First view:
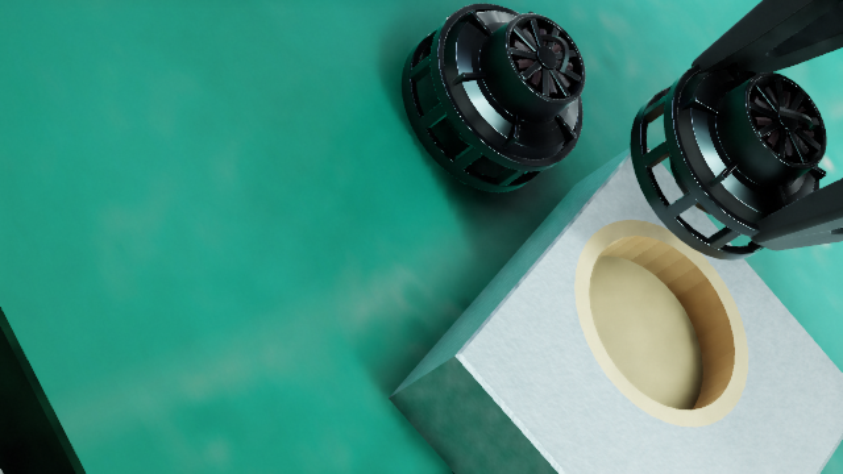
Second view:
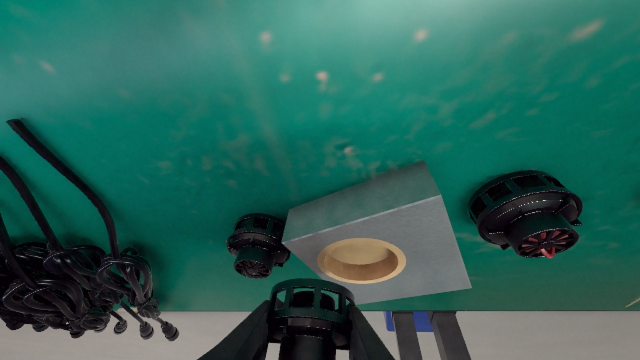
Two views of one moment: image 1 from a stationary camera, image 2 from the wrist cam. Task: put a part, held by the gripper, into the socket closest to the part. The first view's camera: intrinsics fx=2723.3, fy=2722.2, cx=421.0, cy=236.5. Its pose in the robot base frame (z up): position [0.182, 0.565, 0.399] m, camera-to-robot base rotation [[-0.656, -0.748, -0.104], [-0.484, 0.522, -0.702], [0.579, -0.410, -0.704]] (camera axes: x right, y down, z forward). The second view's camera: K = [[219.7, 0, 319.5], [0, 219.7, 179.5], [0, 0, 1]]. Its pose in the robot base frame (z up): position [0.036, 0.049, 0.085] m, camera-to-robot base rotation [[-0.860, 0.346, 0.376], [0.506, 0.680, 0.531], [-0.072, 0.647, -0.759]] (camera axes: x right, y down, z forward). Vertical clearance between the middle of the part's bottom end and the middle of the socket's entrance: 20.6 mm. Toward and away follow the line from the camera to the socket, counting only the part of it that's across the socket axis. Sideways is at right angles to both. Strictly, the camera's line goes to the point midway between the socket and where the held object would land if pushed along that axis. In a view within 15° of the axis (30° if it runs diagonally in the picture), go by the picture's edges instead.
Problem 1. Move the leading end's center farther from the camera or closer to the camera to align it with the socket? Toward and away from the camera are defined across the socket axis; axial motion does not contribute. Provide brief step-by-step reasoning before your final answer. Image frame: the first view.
The first view: leading end at (703, 175), socket at (663, 322)
The second view: leading end at (312, 297), socket at (360, 263)
Let g be the gap along the axis, d the offset away from the first view's camera, and s the offset downward in the first view
s ≈ -21.2 mm
In the first view it looks 22.6 mm out along the axis: 0.75 g + 0.66 d + 0.02 s = 22.6
In the second view it looks 14.1 mm out along the axis: 0.87 g - 0.48 d - 0.07 s = 14.1
Solving: g = 20.7 mm, d = 11.3 mm
=> closer

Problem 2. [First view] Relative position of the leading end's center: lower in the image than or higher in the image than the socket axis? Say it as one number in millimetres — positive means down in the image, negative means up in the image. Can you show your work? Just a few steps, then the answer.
Leading end at (703, 175), socket at (663, 322)
Gap along the axis ≈ 20.6 mm
Pushed straight in, it lands at (639, 216)
Its miss has a component of 101.6 px up in the image
Scale that way ≈ 4.79 px/mm
Offset = 101.6 / 4.79 = 21.2 mm
=> -21.2
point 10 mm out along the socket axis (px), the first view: (694, 303)
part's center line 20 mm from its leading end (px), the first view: (767, 132)
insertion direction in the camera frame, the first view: [-0.58, 0.41, 0.70]
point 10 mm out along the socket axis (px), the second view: (361, 282)
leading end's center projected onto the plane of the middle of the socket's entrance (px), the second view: (316, 256)

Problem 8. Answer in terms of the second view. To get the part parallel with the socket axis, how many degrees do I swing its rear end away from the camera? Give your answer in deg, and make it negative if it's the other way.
-1
